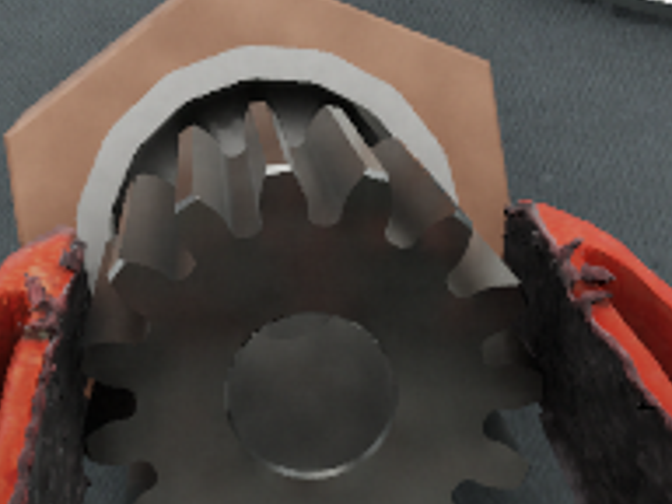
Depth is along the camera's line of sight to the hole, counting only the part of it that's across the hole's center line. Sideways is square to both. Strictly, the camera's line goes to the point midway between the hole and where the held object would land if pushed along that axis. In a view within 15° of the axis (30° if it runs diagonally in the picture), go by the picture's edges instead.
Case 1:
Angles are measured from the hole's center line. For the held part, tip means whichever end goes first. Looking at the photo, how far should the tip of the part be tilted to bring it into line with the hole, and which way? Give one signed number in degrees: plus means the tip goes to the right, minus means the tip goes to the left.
-5.6°

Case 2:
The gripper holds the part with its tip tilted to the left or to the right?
The tip is tilted to the right.

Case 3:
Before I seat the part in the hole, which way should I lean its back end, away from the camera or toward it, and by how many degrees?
Toward the camera, by 3.2 degrees.

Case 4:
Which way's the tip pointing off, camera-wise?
Toward the camera.

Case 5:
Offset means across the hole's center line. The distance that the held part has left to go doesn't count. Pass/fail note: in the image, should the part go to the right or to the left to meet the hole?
To the right

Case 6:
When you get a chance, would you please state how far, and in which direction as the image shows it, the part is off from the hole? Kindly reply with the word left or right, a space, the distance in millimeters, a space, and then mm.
left 0.8 mm
